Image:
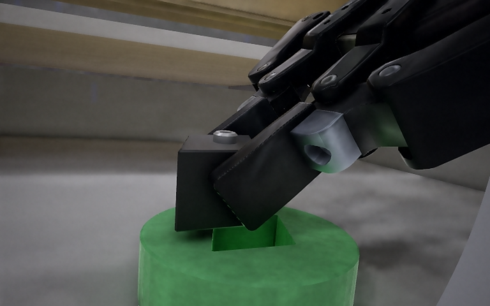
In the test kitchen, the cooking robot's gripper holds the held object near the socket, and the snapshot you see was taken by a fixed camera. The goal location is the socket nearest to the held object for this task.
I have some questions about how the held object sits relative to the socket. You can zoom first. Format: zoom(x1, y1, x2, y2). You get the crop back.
zoom(50, 36, 320, 306)
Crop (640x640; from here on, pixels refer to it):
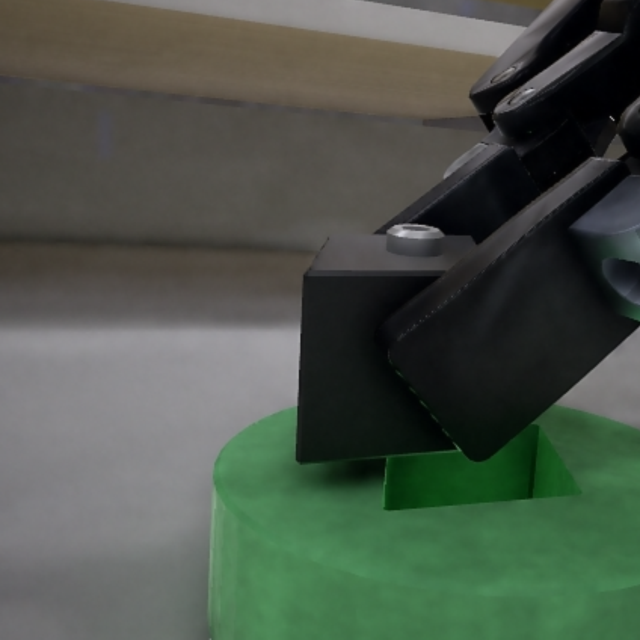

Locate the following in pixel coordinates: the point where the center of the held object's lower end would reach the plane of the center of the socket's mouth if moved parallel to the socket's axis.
(387, 451)

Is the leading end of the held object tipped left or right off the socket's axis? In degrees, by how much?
0 deg

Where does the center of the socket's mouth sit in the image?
(473, 460)

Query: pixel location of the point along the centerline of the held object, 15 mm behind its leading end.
(396, 319)

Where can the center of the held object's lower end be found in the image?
(389, 418)

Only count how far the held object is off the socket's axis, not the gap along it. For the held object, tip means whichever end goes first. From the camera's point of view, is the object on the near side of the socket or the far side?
The far side.

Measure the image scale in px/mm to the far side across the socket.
2.5

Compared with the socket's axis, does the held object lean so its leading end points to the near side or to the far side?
Far side

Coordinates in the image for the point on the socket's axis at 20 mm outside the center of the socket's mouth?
(484, 324)

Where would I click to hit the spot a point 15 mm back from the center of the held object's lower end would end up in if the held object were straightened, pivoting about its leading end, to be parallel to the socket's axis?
(396, 316)

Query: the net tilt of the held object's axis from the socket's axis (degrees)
5 deg
